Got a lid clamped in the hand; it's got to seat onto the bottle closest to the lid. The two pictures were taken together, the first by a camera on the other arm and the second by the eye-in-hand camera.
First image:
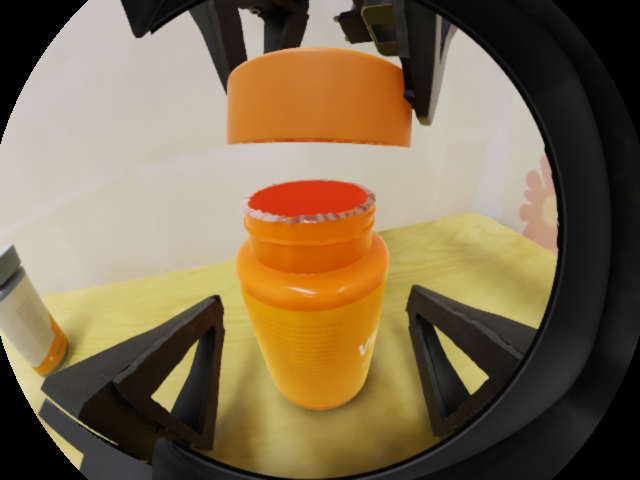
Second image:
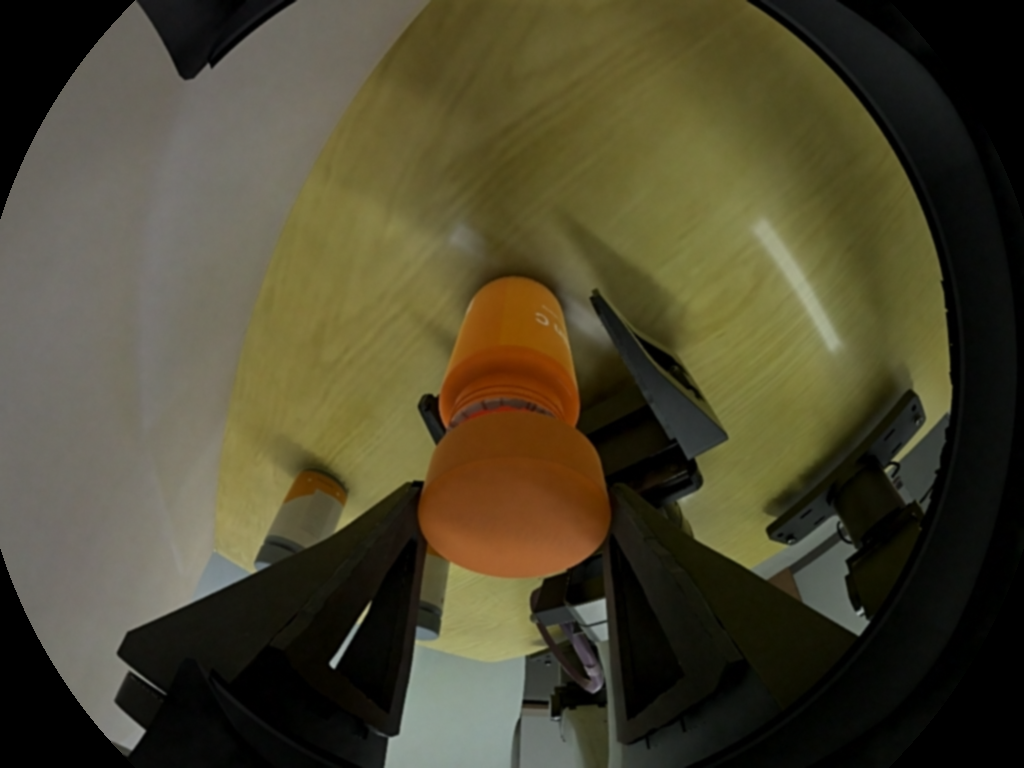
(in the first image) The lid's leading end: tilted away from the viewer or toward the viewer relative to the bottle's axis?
Toward
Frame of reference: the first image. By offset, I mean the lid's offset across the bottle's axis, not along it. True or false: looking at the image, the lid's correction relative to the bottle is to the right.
False
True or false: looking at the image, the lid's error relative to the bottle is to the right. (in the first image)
True
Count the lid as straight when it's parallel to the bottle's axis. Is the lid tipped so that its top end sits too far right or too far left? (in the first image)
right
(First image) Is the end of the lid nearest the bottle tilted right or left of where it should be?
left
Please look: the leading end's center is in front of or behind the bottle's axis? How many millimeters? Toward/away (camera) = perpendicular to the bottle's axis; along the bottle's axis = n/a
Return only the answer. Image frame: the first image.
In front, 0.3 mm
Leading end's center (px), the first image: (318, 141)
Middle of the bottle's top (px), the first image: (308, 193)
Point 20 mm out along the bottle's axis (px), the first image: (305, 125)
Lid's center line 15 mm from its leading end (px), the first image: (319, 90)
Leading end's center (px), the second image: (515, 481)
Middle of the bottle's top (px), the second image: (506, 448)
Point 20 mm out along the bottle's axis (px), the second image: (503, 497)
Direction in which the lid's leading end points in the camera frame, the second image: [0.02, -0.49, 0.87]
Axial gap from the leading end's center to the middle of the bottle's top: 15.3 mm
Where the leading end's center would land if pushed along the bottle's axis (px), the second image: (516, 445)
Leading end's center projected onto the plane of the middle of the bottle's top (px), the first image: (320, 193)
